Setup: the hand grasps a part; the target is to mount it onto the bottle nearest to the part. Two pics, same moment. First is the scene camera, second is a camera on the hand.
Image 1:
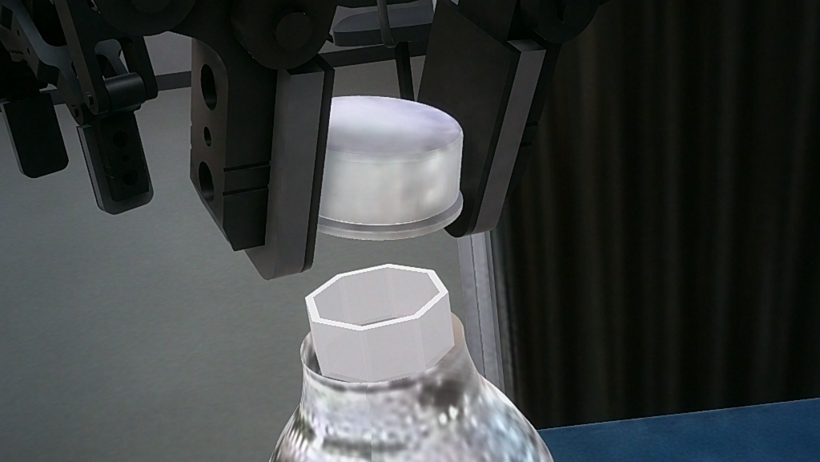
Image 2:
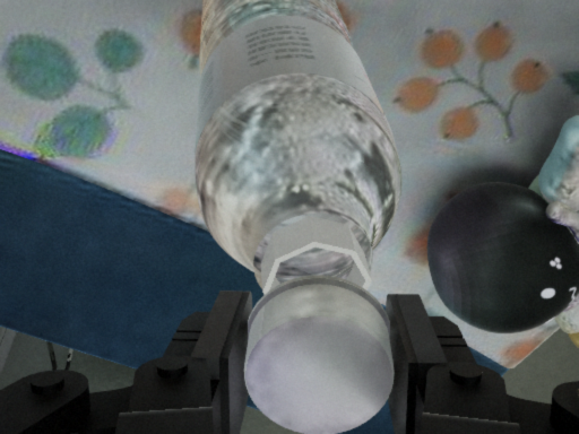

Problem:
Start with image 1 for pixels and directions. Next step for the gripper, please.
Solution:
Swing the part's tail end 10.3 degrees left and 4.5 degrees away from the camera, pivoting on its leading end. Shift the part 1.6 mm left. Then guide it straight on.
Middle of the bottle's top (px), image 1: [375, 294]
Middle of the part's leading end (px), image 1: [370, 199]
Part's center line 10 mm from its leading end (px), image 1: [372, 144]
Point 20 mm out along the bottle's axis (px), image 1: [358, 188]
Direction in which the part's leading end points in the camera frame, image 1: [-0.06, 0.90, 0.43]
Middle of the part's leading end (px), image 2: [318, 337]
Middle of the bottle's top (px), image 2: [317, 286]
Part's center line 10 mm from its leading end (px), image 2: [318, 366]
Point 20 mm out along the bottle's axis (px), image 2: [328, 345]
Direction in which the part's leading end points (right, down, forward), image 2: [0.04, -0.42, 0.90]
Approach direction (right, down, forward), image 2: [-0.08, -0.55, 0.83]
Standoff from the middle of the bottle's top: 17.4 mm
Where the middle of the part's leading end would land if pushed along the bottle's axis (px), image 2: [309, 286]
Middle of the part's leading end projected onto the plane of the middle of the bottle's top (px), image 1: [384, 291]
